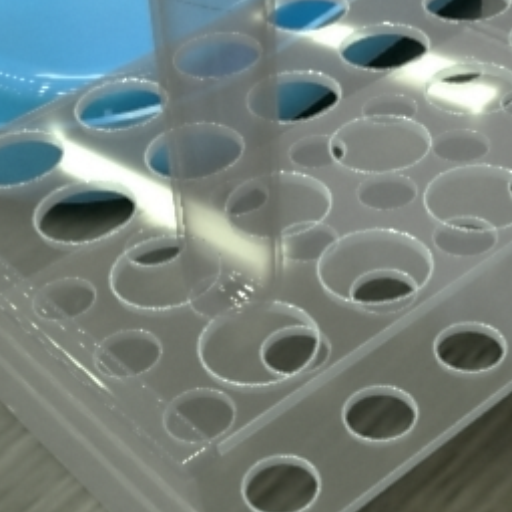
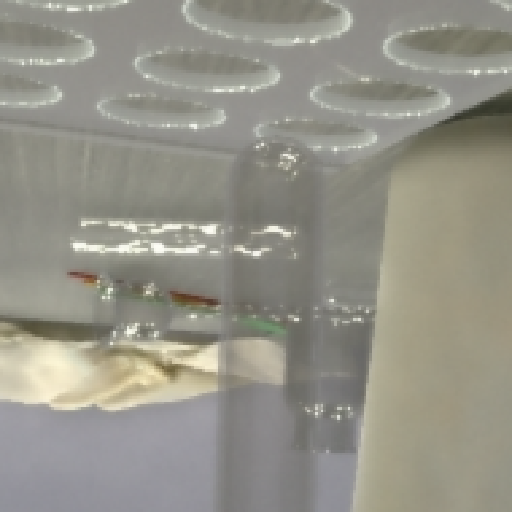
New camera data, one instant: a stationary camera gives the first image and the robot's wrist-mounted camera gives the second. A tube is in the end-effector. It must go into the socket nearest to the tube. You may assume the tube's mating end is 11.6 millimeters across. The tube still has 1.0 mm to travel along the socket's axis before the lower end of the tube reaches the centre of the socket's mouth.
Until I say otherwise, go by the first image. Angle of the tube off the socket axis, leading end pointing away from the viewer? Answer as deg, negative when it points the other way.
-2.7
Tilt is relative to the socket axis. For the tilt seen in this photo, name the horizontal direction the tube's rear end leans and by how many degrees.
Right, 4.3°
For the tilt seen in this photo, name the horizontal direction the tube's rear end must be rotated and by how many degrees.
Left, 4.3°
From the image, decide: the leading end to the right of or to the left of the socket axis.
Left
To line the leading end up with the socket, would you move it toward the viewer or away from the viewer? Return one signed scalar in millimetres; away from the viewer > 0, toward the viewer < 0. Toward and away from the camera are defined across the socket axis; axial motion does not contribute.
-4.3
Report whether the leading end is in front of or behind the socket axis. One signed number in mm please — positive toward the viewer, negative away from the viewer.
-4.3
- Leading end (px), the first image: (235, 312)
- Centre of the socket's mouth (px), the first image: (258, 340)
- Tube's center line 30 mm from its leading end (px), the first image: (217, 71)
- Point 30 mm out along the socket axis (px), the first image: (222, 111)
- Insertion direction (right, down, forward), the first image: [0.09, 0.64, 0.76]
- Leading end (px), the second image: (278, 138)
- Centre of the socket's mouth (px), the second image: (316, 135)
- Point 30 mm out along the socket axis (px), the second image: (298, 391)
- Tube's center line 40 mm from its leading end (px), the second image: (265, 483)
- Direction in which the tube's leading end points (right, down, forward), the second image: [0.04, -1.00, 0.09]
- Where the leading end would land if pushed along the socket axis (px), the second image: (279, 129)
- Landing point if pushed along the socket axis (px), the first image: (236, 319)
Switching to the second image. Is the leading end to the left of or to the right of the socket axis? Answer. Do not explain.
Left
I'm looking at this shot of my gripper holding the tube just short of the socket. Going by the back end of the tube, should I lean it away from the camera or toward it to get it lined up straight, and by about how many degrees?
Away from the camera, 4.8°
